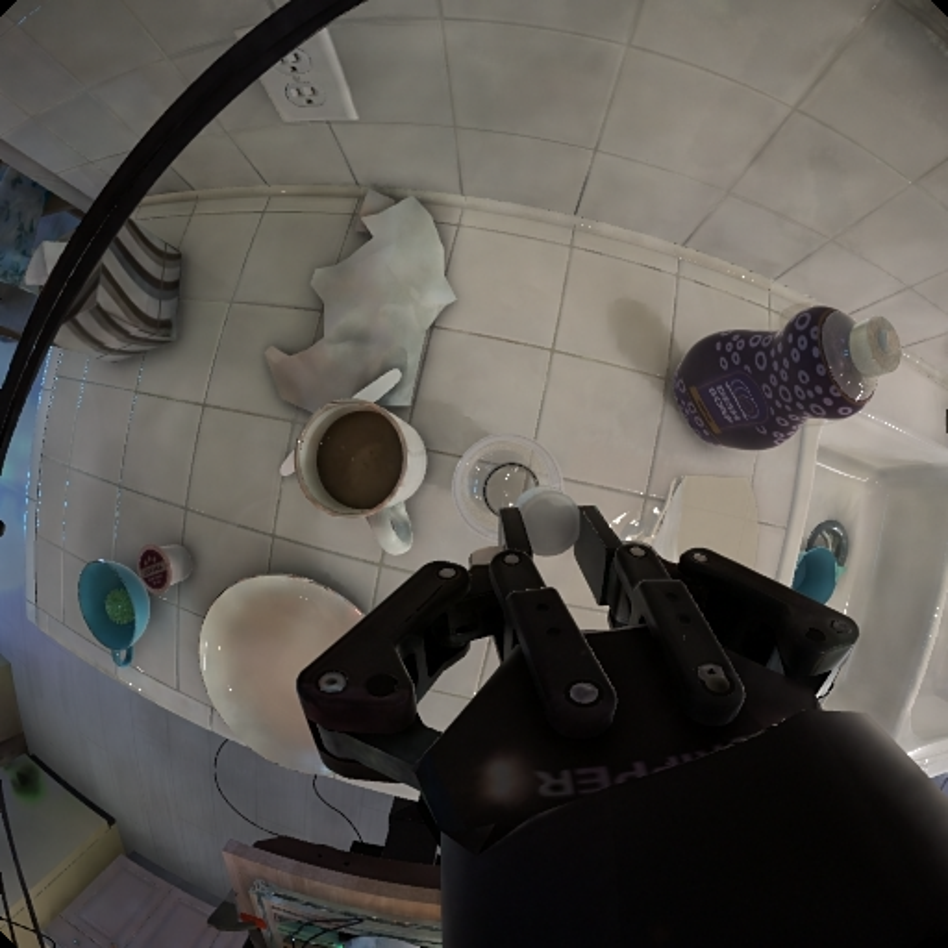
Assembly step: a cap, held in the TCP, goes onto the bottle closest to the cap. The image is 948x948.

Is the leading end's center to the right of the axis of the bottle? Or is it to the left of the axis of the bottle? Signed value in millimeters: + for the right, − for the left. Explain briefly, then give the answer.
Leading end at (542, 518), bottle at (512, 491)
Gap along the axis ≈ 25.8 mm
Pushed straight on, it lands at (536, 512)
Its miss has a component of 24.3 px to the right
Scale that way ≈ 2.22 px/mm
Offset = 24.3 / 2.22 = 10.9 mm
Final answer: 10.9
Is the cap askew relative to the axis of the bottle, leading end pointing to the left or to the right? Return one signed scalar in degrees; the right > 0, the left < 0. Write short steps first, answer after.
Leading end at (542, 518)
10 mm back along its center line: (548, 523)
If it were straight, that would be at (545, 520)
The difference has a component of 2.4 px to the right
At about 2.66 px/mm, that's 2.4 / 2.66 = 0.9 mm
Its back end leans asin(0.9 / 10) = 5° that way, so its leading end points to the left
Final answer: -5
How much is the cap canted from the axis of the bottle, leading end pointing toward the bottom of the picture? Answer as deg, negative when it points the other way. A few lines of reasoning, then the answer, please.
Leading end at (542, 518)
10 mm back along its center line: (548, 523)
If it were straight, that would be at (545, 520)
The difference has a component of 2.5 px toward the bottom of the picture
At about 2.67 px/mm, that's 2.5 / 2.67 = 0.9 mm
Its back end leans asin(0.9 / 10) = 5° that way, so its leading end points toward the top of the picture
Final answer: -5
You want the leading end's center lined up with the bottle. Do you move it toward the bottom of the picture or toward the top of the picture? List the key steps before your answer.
Leading end at (542, 518), bottle at (512, 491)
Gap along the axis ≈ 25.8 mm
Pushed straight on, it lands at (536, 512)
Its miss has a component of 20.7 px toward the bottom of the picture
Scale that way ≈ 2.23 px/mm
Offset = 20.7 / 2.23 = 9.3 mm
Final answer: Up
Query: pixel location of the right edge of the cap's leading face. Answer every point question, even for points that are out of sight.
(574, 517)
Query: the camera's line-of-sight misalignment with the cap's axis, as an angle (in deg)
16
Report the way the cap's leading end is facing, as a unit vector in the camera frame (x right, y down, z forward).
[-0.05, -0.09, 0.99]
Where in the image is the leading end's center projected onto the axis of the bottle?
(515, 494)
